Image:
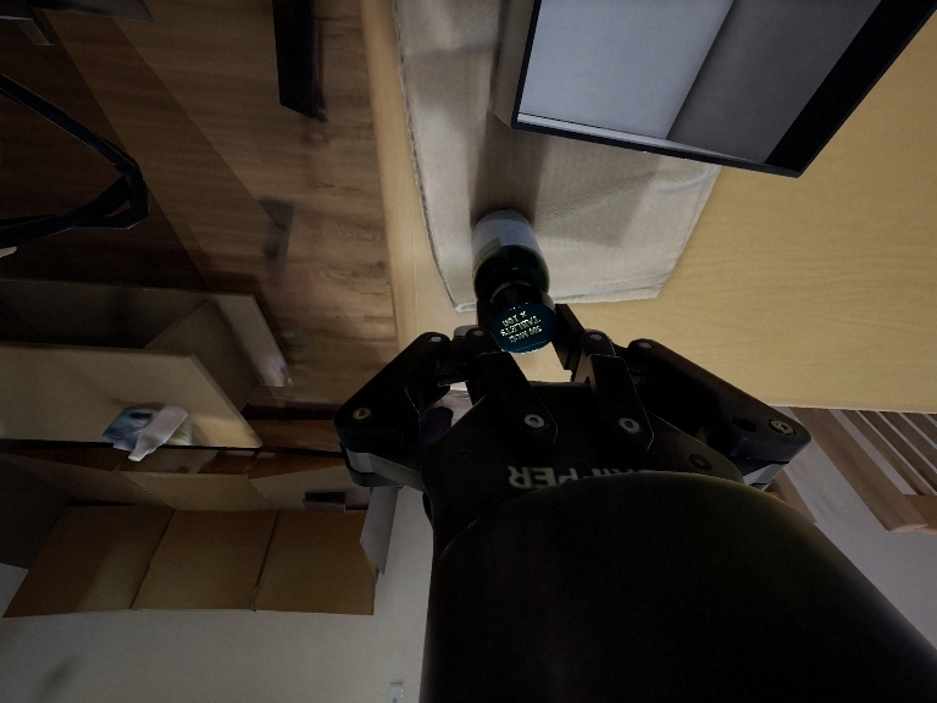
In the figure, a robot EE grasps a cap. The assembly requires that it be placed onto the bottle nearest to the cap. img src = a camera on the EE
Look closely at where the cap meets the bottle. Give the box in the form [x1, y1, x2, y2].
[470, 250, 600, 380]
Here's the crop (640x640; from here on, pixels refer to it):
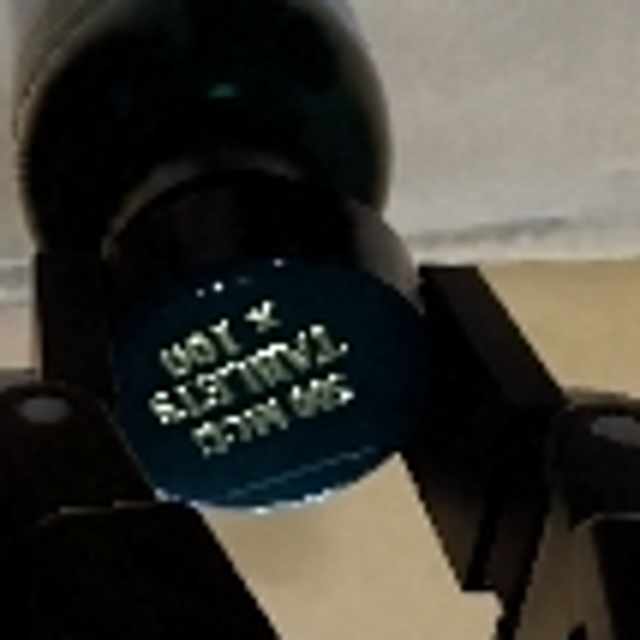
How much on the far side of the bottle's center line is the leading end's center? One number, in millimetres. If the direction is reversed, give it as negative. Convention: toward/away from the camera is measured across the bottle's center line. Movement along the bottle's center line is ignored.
3.4
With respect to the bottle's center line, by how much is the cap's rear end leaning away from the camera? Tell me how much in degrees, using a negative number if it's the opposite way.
4.9
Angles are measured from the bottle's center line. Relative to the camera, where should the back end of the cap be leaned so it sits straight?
Toward the camera
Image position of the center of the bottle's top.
[227, 284]
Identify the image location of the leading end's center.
[247, 317]
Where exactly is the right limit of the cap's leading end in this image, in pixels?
[418, 282]
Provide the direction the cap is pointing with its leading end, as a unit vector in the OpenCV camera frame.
[0.03, -0.75, 0.66]
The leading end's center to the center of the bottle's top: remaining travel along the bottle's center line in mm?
2.8 mm
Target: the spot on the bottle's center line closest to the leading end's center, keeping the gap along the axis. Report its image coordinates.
[230, 298]
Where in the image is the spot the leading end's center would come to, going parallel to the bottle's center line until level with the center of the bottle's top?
[244, 304]
